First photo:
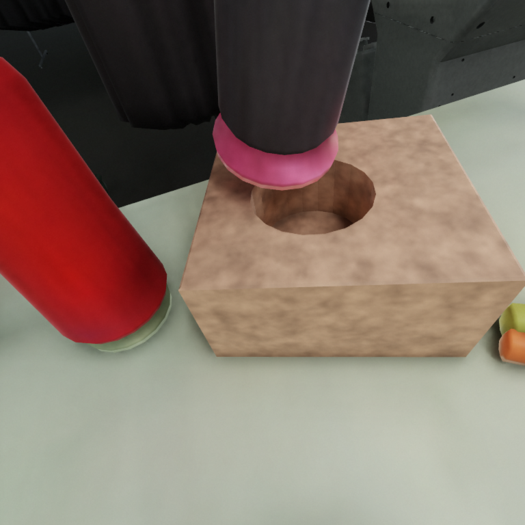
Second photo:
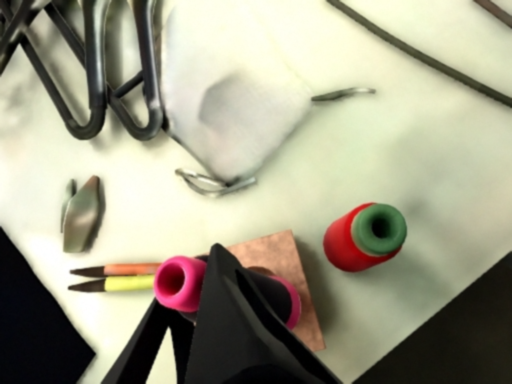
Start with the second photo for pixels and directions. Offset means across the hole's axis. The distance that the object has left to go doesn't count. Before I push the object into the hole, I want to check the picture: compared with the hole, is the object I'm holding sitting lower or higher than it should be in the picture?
lower
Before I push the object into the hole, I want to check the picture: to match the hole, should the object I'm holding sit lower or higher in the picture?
higher
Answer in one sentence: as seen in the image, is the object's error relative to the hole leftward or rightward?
Its error is rightward.
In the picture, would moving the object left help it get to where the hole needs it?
Yes
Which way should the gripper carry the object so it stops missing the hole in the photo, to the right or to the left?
It should carry it to the left.
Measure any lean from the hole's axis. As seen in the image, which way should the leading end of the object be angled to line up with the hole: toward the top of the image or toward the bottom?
top
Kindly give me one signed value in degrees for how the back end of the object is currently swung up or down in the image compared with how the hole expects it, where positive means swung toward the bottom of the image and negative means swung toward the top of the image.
-9°
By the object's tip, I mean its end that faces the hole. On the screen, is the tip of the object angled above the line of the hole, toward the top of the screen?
No
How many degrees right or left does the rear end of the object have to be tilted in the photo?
16° right.
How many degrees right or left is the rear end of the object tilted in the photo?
16° left.
